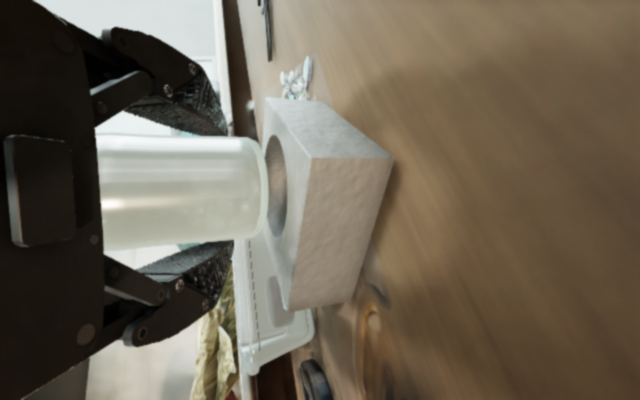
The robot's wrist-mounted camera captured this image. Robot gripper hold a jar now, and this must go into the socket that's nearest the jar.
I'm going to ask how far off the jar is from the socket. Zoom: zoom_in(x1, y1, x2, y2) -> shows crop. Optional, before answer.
zoom_in(90, 80, 400, 390)
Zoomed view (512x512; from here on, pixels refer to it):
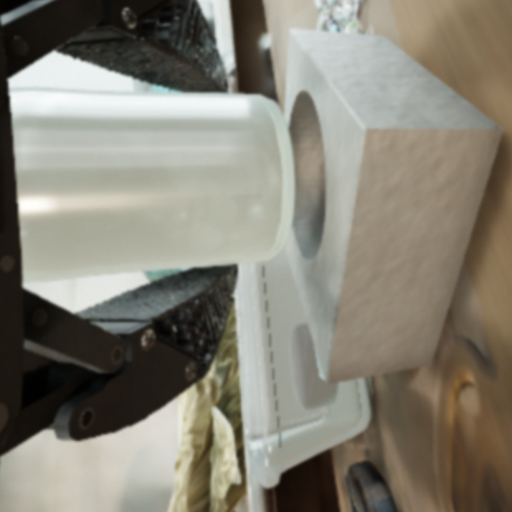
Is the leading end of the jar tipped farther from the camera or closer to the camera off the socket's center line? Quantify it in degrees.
farther, 4°
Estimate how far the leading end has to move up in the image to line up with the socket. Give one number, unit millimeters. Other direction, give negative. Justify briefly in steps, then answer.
Leading end at [277, 178], socket at [303, 176]
Gap along the axis ≈ 8.7 mm
Pushed straight in, it lands at [298, 177]
Its miss has a component of 0.6 px down in the image
Scale that way ≈ 2.46 px/mm
Offset = 0.6 / 2.46 = 0.2 mm
=> 0.2
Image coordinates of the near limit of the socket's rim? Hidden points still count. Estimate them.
[325, 176]
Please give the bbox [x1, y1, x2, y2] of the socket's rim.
[287, 90, 326, 261]
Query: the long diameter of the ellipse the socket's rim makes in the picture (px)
171 px
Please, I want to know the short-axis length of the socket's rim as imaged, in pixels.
39 px
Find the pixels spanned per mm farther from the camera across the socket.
0.6
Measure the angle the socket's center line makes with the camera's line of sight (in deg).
77°
